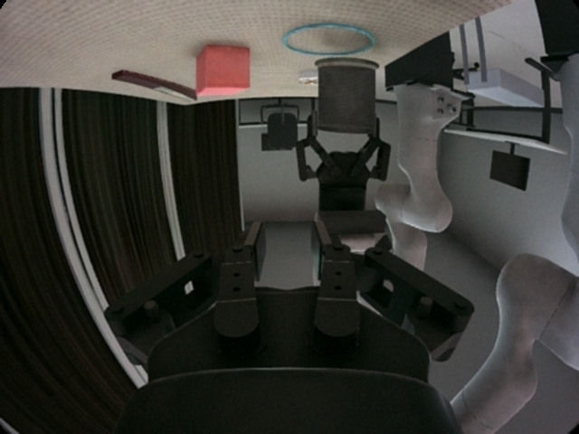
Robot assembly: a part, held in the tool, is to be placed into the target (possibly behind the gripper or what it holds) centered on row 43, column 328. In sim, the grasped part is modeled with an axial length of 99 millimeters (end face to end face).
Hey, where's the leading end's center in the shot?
(346, 62)
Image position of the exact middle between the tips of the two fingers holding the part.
(343, 108)
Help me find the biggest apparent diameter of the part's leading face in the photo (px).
64 px
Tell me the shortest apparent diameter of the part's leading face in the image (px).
10 px
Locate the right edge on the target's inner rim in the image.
(371, 44)
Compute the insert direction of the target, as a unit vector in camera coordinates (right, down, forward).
[-0.01, -0.94, -0.34]
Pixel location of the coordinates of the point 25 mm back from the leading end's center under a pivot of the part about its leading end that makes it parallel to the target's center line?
(347, 79)
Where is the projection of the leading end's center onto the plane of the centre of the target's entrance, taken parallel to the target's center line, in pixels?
(346, 42)
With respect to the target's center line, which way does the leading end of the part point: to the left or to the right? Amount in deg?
Right, 1°
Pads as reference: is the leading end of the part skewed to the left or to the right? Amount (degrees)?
0°
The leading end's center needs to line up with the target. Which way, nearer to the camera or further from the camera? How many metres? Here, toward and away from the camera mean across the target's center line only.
Can't tell exactly from this view: probably between 0.0100 m nearer and 0.0080 m further. I'd look again from closer, or from another side.
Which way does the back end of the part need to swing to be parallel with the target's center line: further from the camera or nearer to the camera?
Nearer
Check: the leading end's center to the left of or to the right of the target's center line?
Right
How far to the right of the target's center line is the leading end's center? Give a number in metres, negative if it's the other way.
+0.0246
